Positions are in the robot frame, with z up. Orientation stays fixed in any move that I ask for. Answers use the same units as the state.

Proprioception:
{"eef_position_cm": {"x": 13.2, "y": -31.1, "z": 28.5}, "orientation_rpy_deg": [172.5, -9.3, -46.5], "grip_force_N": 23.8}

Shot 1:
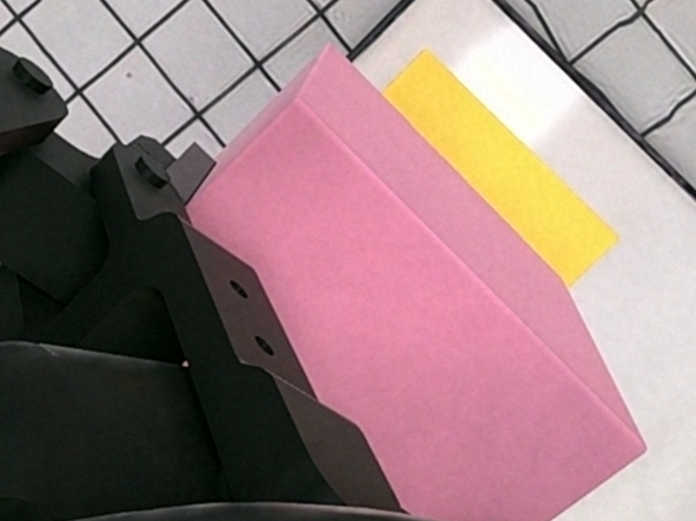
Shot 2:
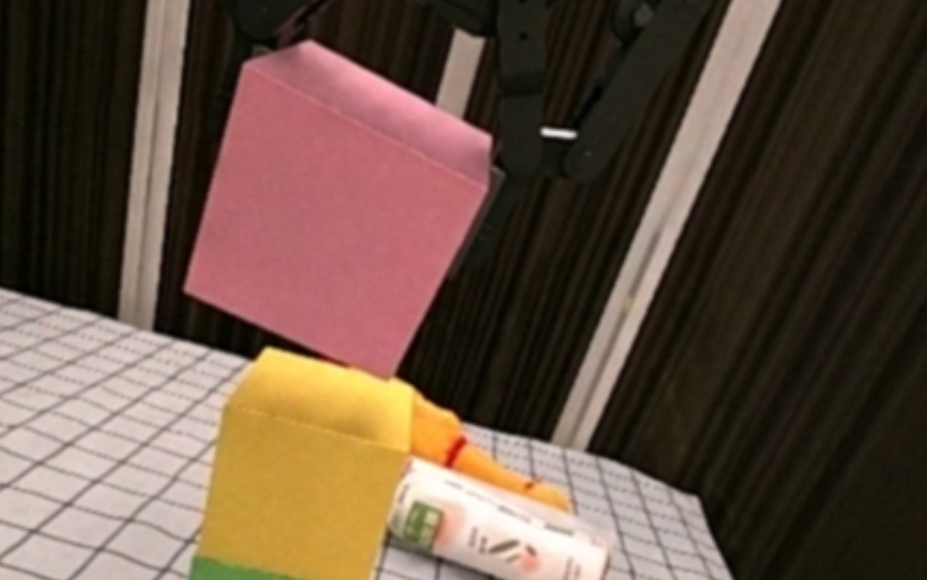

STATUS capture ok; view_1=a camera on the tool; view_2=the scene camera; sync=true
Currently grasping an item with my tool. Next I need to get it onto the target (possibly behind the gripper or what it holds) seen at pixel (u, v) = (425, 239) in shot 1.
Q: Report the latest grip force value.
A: 23.8 N
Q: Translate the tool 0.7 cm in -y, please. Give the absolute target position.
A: {"x": 13.2, "y": -31.8, "z": 28.5}
